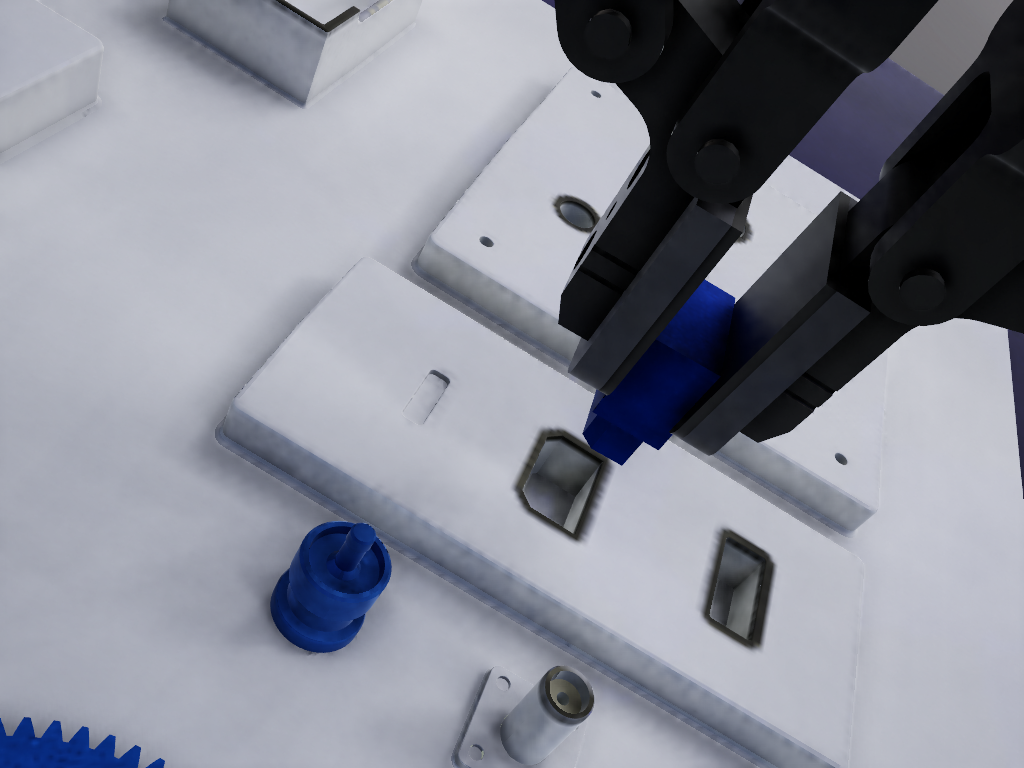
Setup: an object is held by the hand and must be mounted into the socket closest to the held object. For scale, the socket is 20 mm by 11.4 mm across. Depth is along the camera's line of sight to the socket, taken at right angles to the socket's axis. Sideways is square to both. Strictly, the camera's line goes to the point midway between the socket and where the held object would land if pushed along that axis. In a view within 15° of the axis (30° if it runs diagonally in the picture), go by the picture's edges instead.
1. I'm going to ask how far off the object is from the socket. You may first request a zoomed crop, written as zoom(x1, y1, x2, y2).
zoom(400, 290, 740, 630)
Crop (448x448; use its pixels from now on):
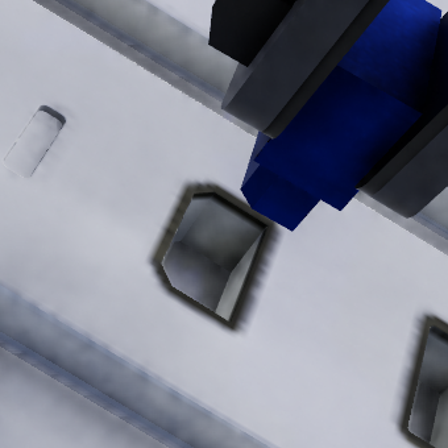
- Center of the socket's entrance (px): (214, 249)
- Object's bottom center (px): (277, 173)
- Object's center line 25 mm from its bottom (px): (385, 37)
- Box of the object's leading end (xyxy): [241, 125, 314, 232]
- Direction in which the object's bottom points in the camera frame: [-0.42, 0.63, 0.65]
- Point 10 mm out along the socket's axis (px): (248, 205)
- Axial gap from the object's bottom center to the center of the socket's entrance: 19.3 mm
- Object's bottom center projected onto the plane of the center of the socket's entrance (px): (208, 261)
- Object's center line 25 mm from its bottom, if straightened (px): (383, 36)
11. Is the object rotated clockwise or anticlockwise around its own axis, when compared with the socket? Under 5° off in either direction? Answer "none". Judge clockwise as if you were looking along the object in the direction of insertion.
none
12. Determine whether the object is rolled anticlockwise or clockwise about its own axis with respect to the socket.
Anticlockwise
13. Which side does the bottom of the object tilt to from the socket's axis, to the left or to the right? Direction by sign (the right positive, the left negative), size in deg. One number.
-1
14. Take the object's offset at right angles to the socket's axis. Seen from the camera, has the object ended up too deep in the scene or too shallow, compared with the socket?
Too shallow
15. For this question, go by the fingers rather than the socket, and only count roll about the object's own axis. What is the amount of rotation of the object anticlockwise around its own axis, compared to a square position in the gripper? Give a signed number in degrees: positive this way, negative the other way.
+1
